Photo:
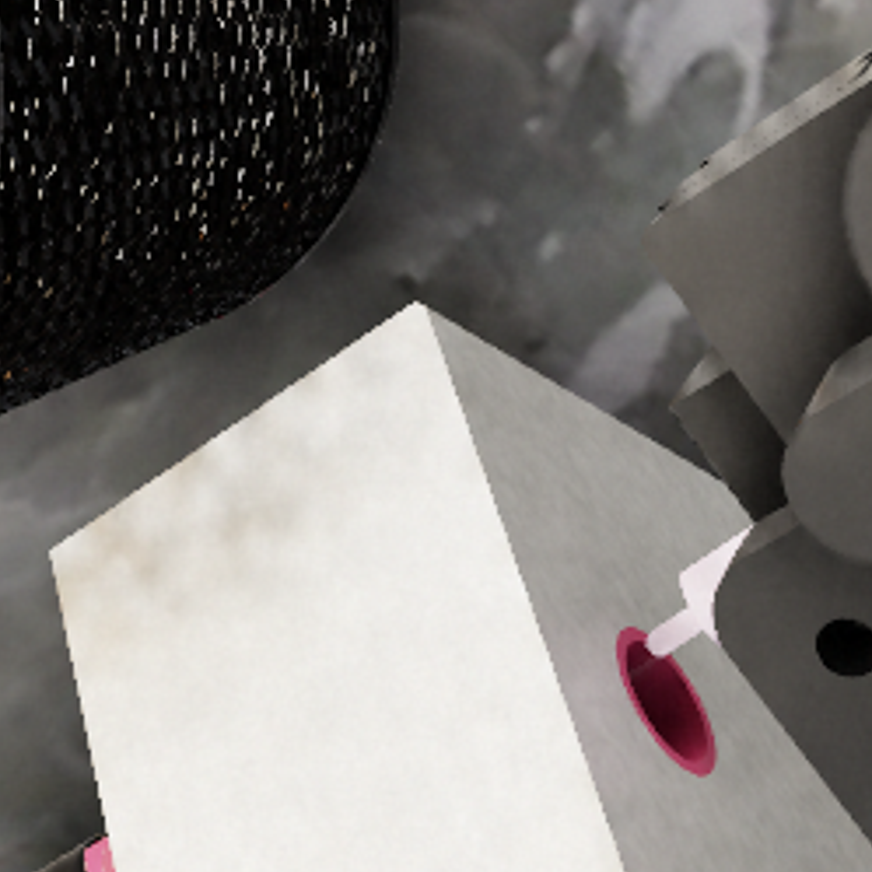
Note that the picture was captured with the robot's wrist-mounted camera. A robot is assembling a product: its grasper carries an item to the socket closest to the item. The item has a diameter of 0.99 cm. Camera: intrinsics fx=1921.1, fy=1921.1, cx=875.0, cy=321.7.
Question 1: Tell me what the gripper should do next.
Tilt the item's rear end 3 degrees toward the viewer, pivoting on its leading end. Move the item 4 mm toward the bottom of the picture. Then slide it straight in.
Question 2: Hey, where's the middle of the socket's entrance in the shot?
(667, 700)
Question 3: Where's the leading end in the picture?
(649, 649)
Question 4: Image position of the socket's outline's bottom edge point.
(702, 760)
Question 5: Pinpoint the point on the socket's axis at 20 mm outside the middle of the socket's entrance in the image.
(861, 580)
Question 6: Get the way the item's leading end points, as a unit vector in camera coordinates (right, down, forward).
[-0.82, 0.55, 0.13]
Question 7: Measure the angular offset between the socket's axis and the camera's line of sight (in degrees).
69 degrees
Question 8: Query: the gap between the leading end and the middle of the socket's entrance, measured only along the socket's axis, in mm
1 mm
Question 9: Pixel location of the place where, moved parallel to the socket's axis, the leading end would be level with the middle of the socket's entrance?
(637, 656)
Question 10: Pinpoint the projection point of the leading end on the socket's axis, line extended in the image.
(678, 693)
